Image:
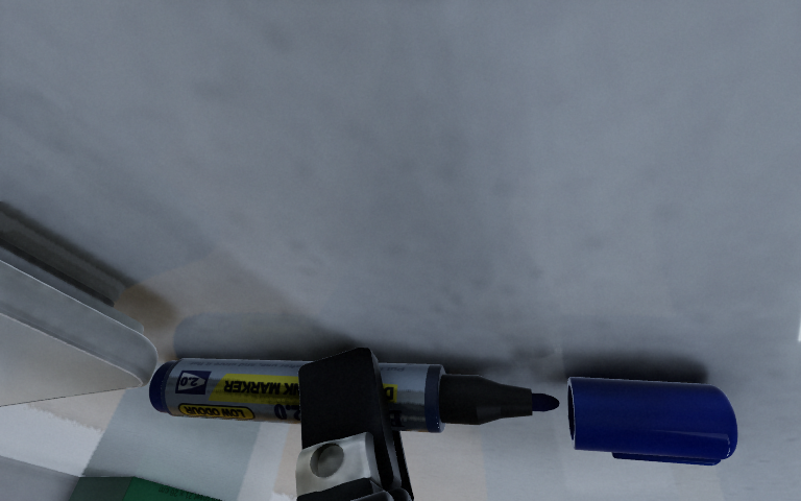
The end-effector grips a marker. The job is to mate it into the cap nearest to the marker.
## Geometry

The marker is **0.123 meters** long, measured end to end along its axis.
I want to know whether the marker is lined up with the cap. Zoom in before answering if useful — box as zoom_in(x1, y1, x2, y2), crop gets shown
zoom_in(470, 310, 610, 450)
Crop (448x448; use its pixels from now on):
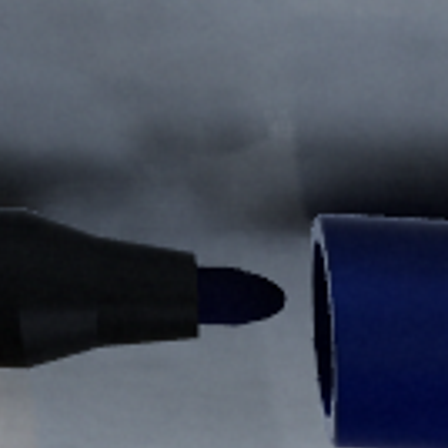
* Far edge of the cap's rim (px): (314, 326)
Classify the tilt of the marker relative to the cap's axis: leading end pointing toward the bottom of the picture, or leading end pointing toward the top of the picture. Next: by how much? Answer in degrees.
1° up
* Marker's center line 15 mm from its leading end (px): (98, 290)
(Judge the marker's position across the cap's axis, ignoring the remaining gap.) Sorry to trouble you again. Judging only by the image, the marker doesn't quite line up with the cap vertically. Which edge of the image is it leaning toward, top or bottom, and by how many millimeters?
Top, 2.1 mm
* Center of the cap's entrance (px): (322, 327)
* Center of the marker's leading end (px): (286, 298)
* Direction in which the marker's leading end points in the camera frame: [0.97, -0.04, -0.25]
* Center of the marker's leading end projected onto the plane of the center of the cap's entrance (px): (321, 300)
